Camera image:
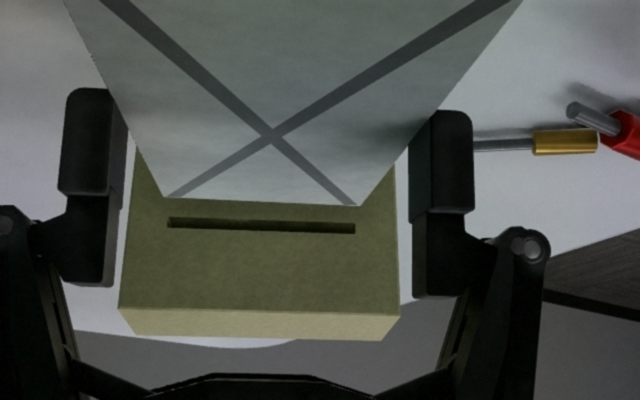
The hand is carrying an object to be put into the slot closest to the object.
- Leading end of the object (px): [263, 197]
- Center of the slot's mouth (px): [262, 225]
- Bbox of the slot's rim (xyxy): [166, 216, 355, 234]
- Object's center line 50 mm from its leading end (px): [269, 148]
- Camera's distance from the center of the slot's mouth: 22.0 cm
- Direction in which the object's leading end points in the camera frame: [-0.10, 0.21, 0.97]
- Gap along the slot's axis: 17.2 mm
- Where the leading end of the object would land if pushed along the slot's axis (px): [262, 219]
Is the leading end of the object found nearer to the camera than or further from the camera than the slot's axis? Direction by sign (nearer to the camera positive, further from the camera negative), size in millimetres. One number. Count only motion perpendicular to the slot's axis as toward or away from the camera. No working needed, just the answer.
-2.0
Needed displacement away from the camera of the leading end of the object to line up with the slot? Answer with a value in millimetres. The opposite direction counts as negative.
-2.0
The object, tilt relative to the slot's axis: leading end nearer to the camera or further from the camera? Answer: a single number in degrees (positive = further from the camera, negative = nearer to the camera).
10.5
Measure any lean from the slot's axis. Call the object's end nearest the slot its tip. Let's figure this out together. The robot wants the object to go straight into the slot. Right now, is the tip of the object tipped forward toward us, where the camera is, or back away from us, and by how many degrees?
Back away from us, 10.5 degrees.
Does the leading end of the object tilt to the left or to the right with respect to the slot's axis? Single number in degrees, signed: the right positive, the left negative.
-1.2
